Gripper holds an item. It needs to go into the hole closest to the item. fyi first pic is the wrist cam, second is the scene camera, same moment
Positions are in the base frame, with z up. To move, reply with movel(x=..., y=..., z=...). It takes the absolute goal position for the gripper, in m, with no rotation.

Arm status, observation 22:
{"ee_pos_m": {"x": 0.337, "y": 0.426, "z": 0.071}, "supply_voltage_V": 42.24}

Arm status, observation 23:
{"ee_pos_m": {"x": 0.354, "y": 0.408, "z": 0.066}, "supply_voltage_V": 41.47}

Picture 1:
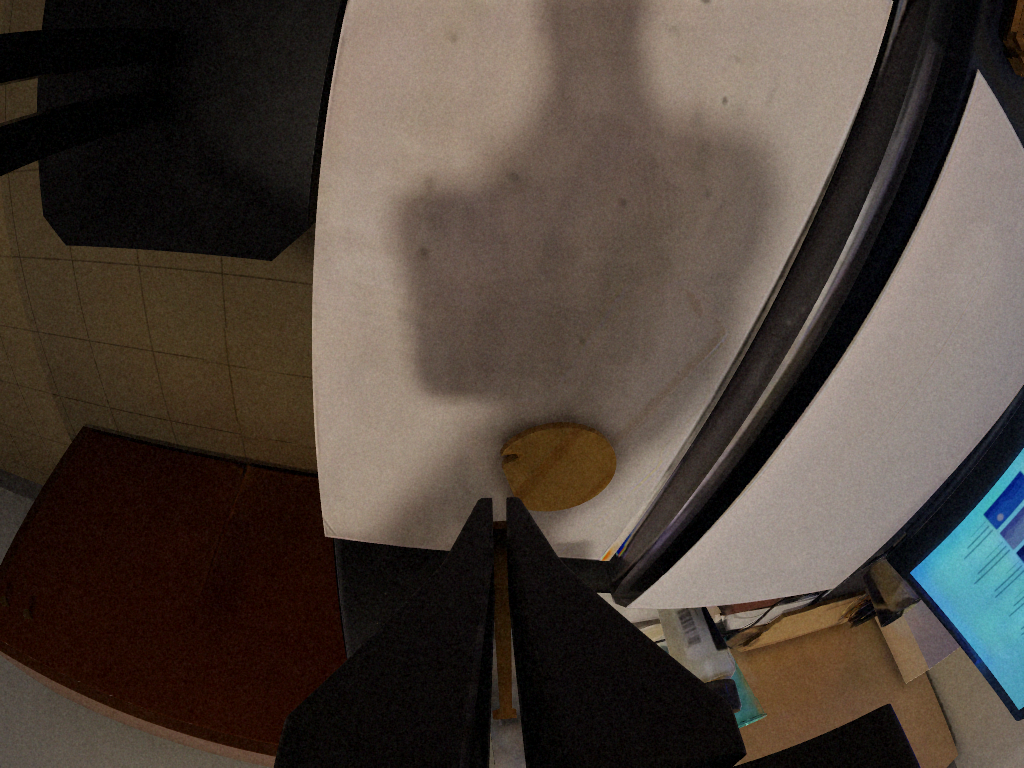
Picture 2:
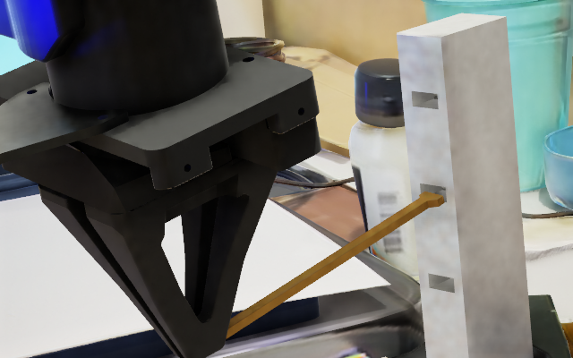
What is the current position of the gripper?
{"x": 0.354, "y": 0.408, "z": 0.066}
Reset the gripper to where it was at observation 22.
movel(x=0.337, y=0.426, z=0.071)
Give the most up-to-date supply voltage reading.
41.47 V
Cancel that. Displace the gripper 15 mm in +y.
movel(x=0.354, y=0.423, z=0.066)
